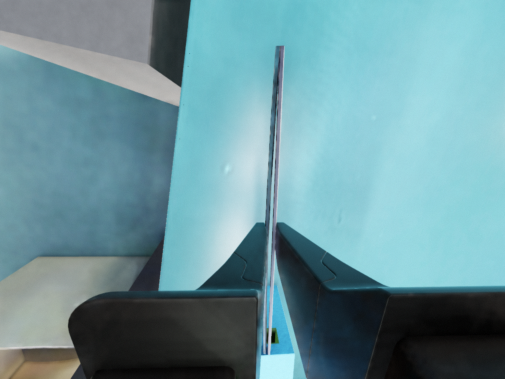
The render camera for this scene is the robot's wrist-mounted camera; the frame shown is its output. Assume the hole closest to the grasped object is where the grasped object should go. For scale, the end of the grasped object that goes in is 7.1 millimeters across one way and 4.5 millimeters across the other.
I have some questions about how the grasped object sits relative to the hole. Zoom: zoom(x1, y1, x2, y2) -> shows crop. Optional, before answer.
zoom(220, 279, 320, 379)
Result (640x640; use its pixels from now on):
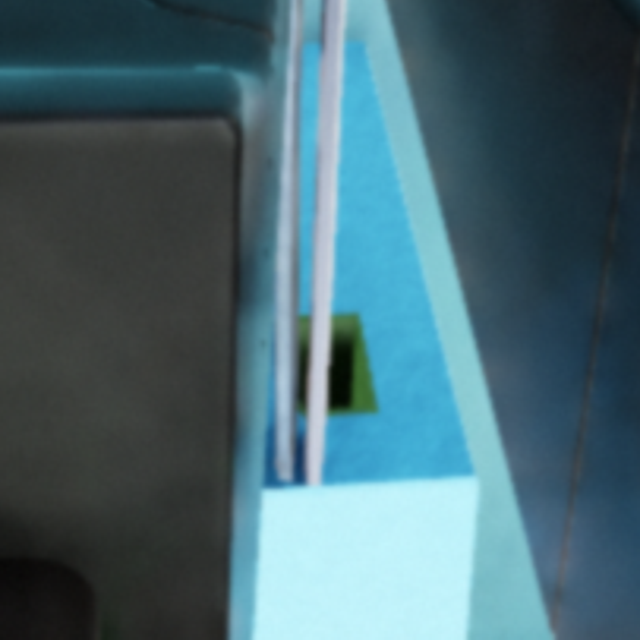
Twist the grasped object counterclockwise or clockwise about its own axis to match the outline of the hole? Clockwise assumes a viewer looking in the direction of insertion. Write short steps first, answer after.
Across its leading end, its midline runs from (277, 450) to (322, 458)
Matched to the hole, that would run from (277, 455) to (322, 452)
So it's rolled about 13° clockwise
Answer: Counterclockwise
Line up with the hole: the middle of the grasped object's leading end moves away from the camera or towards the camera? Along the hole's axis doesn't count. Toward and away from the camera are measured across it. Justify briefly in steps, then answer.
Leading end at (300, 454), hole at (328, 363)
Gap along the axis ≈ 0.4 mm
Pushed straight in, it lands at (299, 457)
Its miss has a component of 97.3 px towards the camera
Scale that way ≈ 9.77 px/mm
Offset = 97.3 / 9.77 = 10.0 mm
Answer: Away
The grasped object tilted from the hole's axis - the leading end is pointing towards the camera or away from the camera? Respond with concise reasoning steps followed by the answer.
If it were straight, the grasped object would be seen about 39° from end-on
It's seen about 35° from end-on
Its back end leans 39 - 35 = 4° towards the camera, so its leading end points away from the camera
Answer: Away
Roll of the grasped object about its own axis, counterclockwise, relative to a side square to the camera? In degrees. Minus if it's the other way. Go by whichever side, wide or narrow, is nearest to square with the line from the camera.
-3
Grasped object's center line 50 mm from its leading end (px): (319, 9)
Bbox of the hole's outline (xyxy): [286, 318, 372, 410]
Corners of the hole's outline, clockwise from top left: (286, 322), (355, 318), (372, 406), (298, 410)
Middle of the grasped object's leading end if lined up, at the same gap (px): (328, 359)
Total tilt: 4 deg
